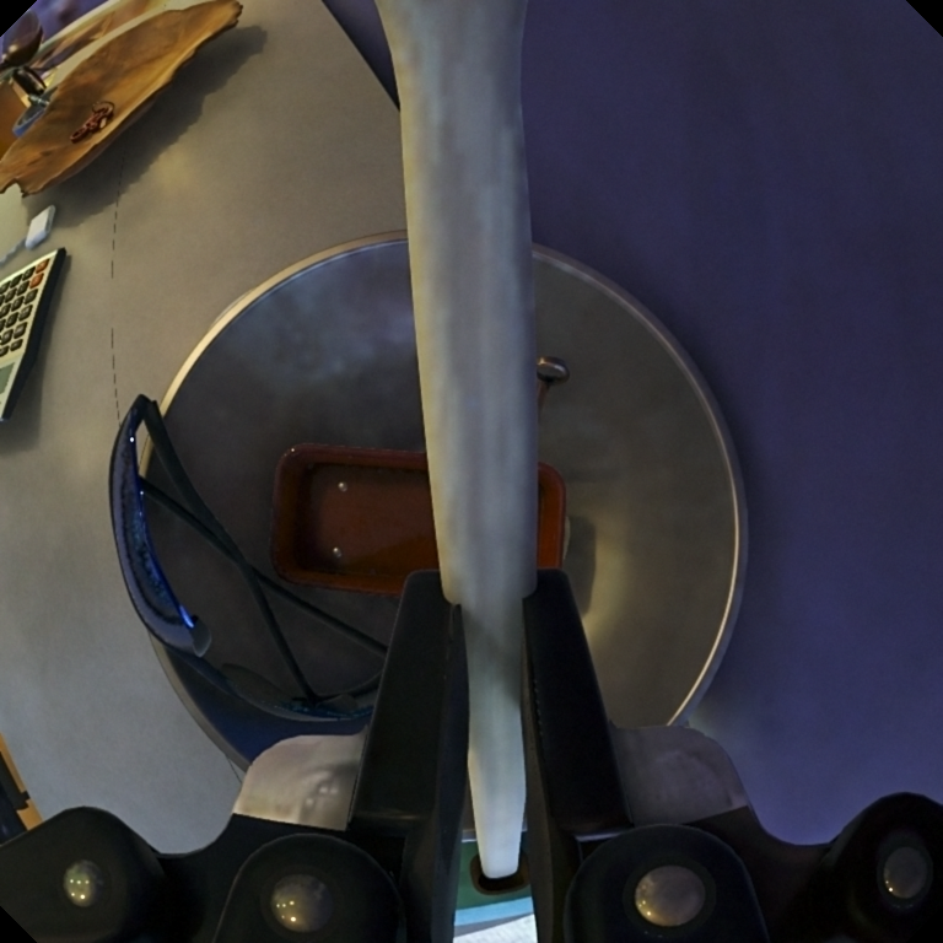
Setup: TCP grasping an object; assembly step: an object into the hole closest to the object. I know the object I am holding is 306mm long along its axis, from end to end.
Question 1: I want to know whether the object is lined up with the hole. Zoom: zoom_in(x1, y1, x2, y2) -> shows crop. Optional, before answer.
zoom_in(440, 800, 570, 930)
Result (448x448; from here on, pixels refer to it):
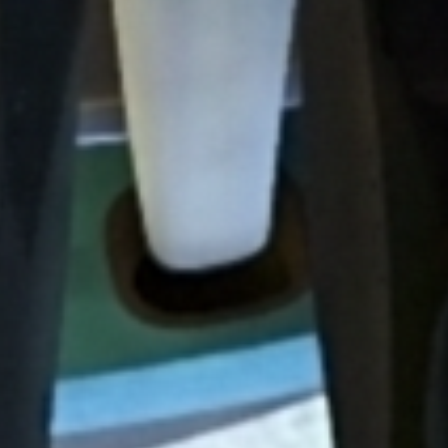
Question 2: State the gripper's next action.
It's lined up and straight, so slide it straight in.
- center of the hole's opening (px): (211, 244)
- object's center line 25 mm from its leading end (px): (202, 145)
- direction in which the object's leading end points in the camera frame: [0.06, 0.93, 0.36]
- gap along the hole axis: 0.9 mm
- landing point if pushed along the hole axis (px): (206, 230)
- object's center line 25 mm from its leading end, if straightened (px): (204, 150)
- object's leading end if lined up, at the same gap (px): (211, 241)
